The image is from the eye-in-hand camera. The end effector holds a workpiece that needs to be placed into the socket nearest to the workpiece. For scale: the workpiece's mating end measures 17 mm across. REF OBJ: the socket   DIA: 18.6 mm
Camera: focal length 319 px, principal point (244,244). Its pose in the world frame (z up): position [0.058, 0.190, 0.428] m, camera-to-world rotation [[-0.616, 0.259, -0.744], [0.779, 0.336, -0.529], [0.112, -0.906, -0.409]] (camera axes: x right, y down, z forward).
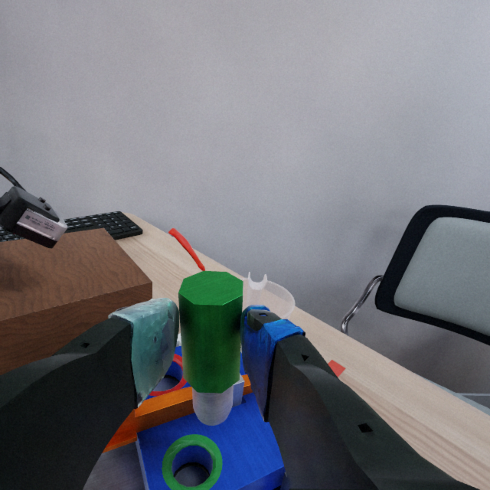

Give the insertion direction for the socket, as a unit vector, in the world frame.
[0.00, 0.00, -1.00]
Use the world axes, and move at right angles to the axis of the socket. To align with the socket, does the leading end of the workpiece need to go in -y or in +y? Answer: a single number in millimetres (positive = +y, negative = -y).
-2
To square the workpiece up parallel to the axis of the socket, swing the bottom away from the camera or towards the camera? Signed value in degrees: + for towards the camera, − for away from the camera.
0
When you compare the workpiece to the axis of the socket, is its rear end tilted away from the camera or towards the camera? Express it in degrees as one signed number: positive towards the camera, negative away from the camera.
0
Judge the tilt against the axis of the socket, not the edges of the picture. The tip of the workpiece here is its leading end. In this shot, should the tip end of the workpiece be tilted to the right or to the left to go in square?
It should be tilted to the left.
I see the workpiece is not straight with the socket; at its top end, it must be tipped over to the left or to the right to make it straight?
It must be tipped to the right.
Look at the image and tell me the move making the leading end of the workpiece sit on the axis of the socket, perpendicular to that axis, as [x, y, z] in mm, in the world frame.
[8.7, -1.7, 0.0]
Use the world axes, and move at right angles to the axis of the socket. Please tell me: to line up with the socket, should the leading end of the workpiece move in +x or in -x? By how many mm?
9 mm +x
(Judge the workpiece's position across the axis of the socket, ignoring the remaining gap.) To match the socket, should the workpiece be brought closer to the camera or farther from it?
Closer
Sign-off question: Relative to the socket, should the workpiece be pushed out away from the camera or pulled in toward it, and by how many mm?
In toward the camera, 6 mm
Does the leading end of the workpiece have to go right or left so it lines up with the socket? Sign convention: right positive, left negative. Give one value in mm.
-7
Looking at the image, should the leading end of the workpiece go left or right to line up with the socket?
Left
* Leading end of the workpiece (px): (213,410)
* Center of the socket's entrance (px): (192,462)
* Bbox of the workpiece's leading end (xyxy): [195, 396, 230, 426]
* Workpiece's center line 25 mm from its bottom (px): (212,367)
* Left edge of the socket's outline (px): (170,461)
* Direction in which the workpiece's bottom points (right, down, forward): [-0.04, 0.91, 0.42]
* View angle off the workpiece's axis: 38°
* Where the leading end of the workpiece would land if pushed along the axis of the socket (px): (208,450)
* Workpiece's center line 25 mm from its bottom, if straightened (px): (217,367)
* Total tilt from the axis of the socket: 4°
